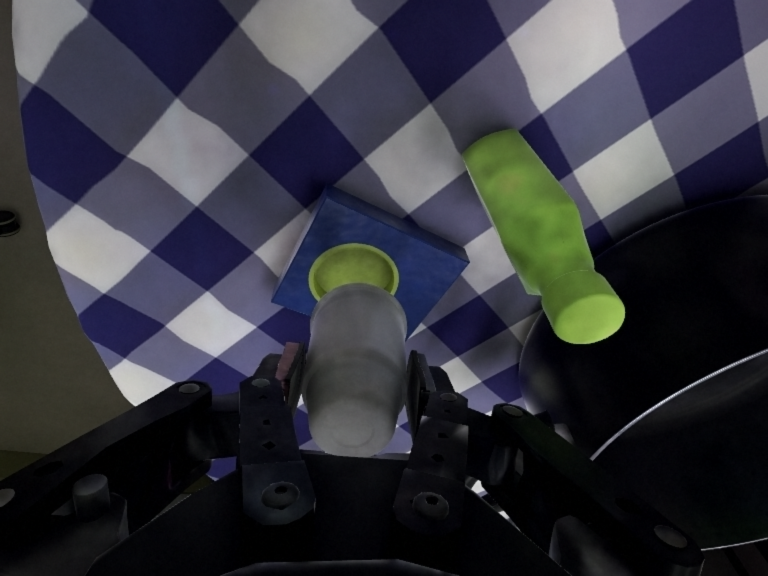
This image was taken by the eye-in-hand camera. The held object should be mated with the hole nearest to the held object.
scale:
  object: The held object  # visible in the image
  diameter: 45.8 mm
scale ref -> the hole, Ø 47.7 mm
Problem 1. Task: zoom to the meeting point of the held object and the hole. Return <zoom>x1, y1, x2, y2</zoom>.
<zoom>140, 80, 550, 490</zoom>
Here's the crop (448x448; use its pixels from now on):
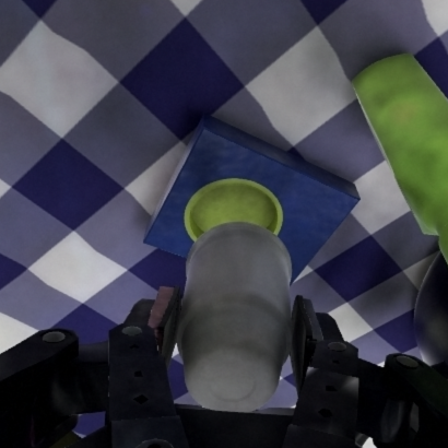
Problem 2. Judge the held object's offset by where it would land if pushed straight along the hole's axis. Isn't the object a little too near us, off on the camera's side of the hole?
Yes
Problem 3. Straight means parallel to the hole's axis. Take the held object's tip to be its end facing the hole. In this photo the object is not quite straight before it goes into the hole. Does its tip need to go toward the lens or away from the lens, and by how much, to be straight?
Toward the lens, 14.7°
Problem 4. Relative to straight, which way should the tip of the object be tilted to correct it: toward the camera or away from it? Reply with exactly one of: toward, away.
toward
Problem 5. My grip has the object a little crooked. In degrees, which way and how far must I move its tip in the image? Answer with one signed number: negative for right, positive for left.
3.0°
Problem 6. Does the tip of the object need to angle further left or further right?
Further left
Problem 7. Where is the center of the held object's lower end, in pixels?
(239, 269)
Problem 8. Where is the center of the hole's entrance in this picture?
(233, 220)
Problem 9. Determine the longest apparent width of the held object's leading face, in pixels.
105 px
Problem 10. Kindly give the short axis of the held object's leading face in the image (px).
92 px
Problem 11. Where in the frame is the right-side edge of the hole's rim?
(277, 218)
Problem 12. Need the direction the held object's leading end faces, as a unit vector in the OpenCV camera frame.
[-0.02, -0.40, 0.91]
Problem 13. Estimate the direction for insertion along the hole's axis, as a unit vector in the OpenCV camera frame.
[-0.07, -0.62, 0.78]
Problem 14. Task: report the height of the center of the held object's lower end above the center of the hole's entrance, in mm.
52.7 mm
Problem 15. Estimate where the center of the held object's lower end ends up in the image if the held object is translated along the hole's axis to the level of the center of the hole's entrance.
(236, 199)
